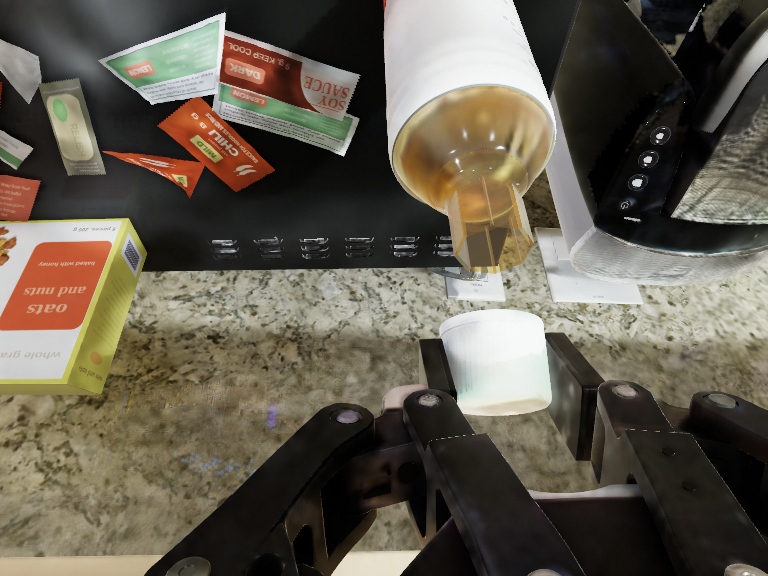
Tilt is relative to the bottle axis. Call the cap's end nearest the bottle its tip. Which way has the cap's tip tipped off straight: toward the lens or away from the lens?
Toward the lens, by 11°.
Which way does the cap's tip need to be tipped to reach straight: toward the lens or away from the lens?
Away from the lens, by 11°.
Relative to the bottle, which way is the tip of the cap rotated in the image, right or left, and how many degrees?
Right, 6 degrees
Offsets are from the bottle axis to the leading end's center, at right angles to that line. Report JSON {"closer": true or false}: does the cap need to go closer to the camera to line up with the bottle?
{"closer": true}
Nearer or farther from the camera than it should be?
farther
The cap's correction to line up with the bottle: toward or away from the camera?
Toward
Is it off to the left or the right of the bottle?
left
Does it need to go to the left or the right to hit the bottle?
right
